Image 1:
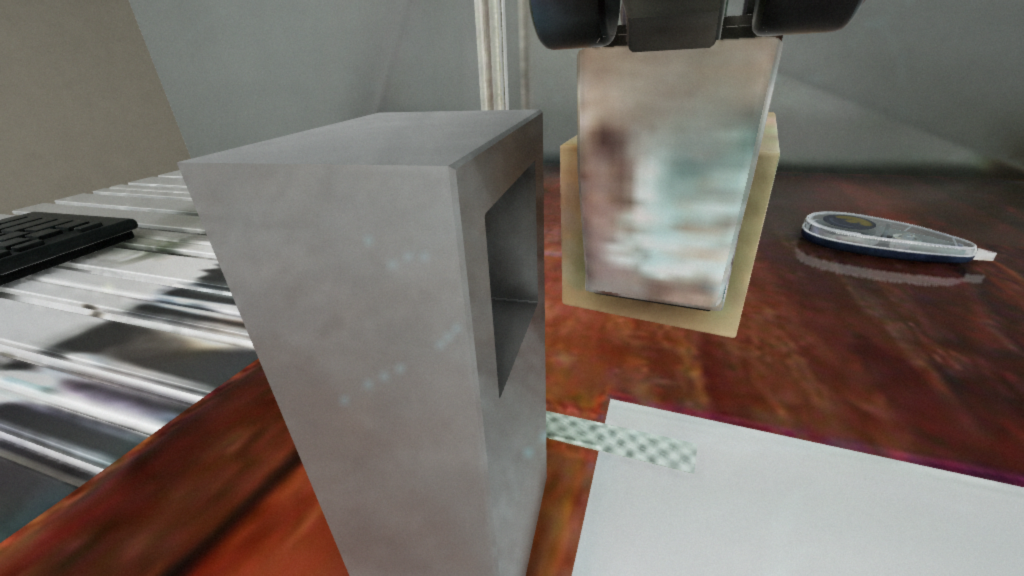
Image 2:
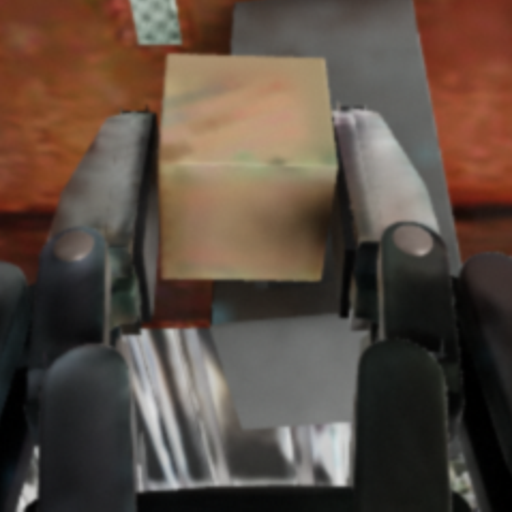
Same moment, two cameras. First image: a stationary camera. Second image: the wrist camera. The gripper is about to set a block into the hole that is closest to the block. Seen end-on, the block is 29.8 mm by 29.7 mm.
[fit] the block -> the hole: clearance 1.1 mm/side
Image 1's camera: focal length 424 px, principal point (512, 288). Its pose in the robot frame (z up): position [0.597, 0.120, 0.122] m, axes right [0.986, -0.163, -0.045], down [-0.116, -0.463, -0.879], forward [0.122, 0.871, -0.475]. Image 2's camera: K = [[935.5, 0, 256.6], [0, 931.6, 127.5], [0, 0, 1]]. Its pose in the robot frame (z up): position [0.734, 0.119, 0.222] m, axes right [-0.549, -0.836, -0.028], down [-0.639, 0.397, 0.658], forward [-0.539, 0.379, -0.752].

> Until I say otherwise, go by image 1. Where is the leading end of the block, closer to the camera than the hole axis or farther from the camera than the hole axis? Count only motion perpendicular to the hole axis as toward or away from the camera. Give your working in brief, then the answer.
Image 1: leading end at (587, 204), hole at (518, 270)
Image 2: leading end at (240, 221), hole at (332, 221)
Let g be the gap along the axis, d the offset away from image 1's camera, and s the offset downward in image 1
s ≈ -13.1 mm
In image 1 it looks 12.6 mm out along the axis: 0.97 g + 0.23 d + 0.02 s = 12.6
In image 2 it looks -17.8 mm across the axis (right is positive): -0.89 d + 0.45 s = -17.8
Solving: g = 10.1 mm, d = 13.4 mm
Final answer: Farther

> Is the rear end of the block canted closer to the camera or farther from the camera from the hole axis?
Closer

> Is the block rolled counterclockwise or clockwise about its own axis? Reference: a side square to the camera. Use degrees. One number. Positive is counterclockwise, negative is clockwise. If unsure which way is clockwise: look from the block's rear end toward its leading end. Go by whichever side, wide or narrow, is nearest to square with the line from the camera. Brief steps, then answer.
Across its leading end, its midline runs from (586, 270) to (588, 126)
Square to the camera, that would run from (578, 277) to (596, 125)
So it's rolled about 21° counterclockwise
Final answer: 21

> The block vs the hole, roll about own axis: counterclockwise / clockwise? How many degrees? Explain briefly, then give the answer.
Across its leading end, its midline runs from (586, 270) to (588, 126)
Matched to the hole, that would run from (585, 271) to (589, 125)
So it's rolled about 2° counterclockwise
Final answer: Counterclockwise, 2°
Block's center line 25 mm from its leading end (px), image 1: (725, 217)
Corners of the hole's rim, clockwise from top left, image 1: (535, 159), (538, 302), (499, 400), (484, 214)
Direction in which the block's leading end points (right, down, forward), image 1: [-0.89, -0.17, 0.42]
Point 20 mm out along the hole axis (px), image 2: (321, 151)
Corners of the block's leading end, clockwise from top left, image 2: (168, 167), (311, 170), (321, 282), (160, 279)
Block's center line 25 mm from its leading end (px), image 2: (245, 126)
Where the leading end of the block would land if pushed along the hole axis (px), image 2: (249, 255)
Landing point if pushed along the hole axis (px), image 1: (537, 202)
